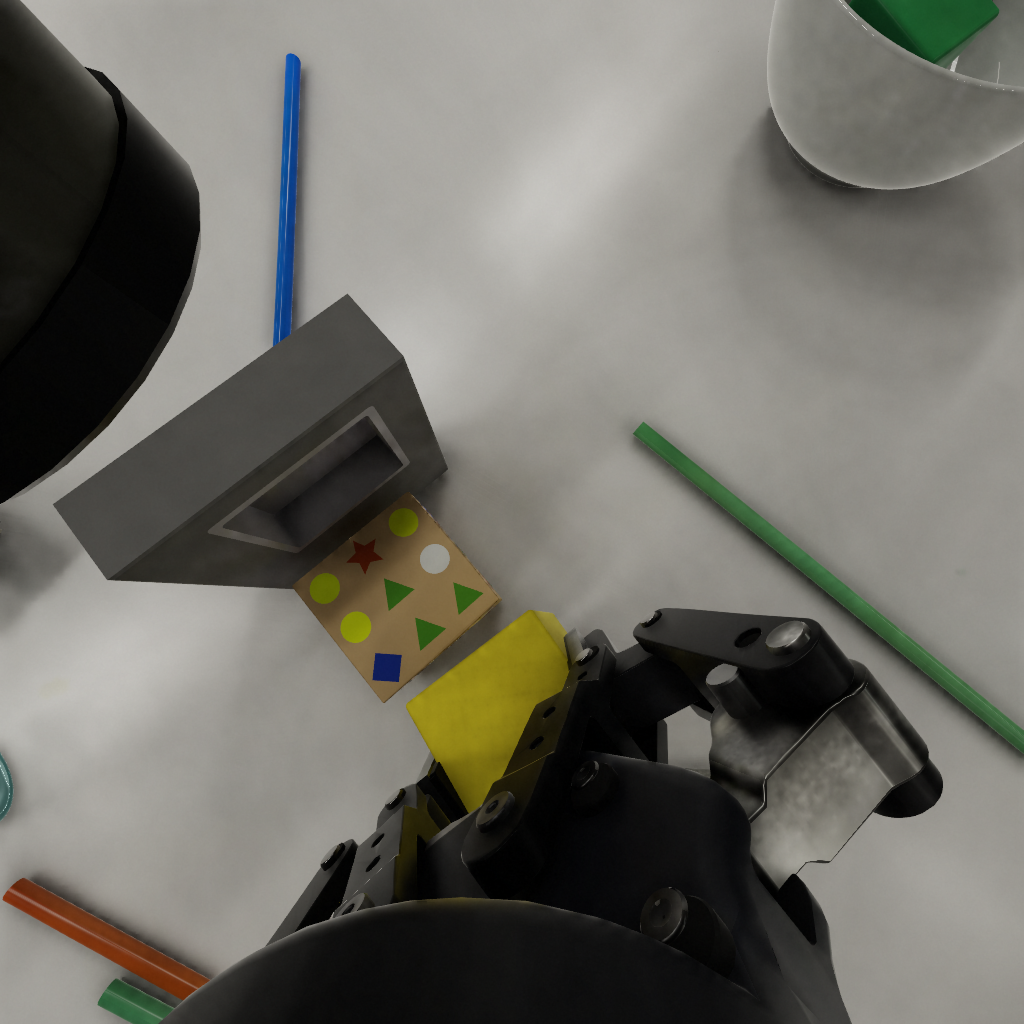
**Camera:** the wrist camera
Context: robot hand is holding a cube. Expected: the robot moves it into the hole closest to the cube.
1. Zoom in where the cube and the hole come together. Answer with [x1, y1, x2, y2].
[130, 350, 610, 830]
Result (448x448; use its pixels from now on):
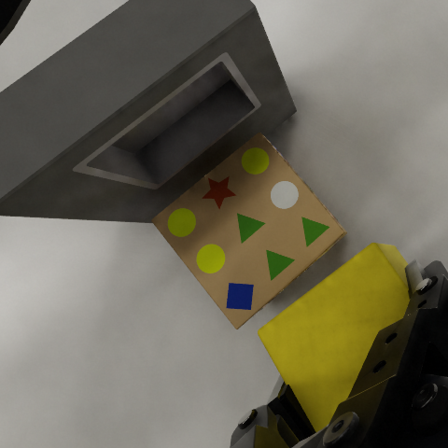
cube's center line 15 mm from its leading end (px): [356, 316]
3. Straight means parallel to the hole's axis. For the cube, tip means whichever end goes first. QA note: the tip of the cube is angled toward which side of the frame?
Right
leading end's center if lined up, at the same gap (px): [322, 296]
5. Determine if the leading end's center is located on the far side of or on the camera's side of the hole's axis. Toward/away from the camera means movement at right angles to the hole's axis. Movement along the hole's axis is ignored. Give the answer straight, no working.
far side
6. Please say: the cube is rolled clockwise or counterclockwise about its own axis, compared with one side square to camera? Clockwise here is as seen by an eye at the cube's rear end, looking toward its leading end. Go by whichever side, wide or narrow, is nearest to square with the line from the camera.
counterclockwise
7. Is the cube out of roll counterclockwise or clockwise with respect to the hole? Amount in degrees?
9 deg counterclockwise
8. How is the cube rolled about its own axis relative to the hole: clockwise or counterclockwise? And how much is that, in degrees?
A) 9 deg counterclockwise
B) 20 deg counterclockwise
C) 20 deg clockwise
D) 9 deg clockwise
A
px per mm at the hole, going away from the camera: 1.1
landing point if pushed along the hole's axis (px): [211, 134]
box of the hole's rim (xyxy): [84, 60, 255, 184]
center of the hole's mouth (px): [185, 131]
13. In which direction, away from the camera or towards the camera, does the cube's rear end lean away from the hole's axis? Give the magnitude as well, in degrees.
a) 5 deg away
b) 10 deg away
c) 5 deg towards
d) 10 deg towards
d
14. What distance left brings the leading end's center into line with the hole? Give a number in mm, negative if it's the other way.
7
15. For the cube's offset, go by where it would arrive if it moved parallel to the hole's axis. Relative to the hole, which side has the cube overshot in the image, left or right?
Right
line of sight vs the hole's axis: 67 deg
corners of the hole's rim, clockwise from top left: [84, 165], [221, 60], [255, 107], [158, 184]
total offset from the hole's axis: 19 mm
